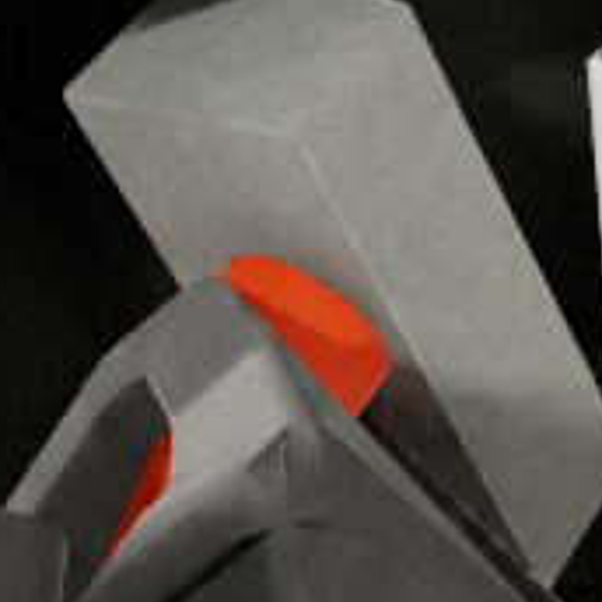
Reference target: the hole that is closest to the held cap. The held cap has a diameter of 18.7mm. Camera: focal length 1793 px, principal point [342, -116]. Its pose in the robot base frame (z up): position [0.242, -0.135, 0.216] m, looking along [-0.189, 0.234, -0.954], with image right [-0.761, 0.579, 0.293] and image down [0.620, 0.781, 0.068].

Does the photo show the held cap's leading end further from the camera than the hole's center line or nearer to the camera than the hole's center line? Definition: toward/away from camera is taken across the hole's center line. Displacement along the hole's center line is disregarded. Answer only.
nearer
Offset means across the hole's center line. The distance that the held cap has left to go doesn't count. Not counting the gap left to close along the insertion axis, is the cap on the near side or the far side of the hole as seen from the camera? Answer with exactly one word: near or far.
near
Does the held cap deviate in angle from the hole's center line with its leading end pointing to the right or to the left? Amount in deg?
left, 4°
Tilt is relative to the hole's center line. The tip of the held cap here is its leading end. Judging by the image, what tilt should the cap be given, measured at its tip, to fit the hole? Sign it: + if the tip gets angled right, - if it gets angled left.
4°
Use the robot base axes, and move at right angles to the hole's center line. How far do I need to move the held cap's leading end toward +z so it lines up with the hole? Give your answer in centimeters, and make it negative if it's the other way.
-0.2
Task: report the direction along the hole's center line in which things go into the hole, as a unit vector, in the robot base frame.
[-0.91, 0.00, -0.42]
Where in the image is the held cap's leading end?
[306, 321]
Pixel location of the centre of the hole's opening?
[304, 325]
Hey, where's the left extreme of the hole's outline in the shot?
[228, 261]
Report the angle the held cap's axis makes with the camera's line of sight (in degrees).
67°
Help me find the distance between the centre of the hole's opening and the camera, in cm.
18.2 cm
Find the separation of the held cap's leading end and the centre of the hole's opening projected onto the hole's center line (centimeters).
0.1 cm
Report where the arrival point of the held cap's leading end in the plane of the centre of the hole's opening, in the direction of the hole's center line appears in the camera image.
[310, 316]
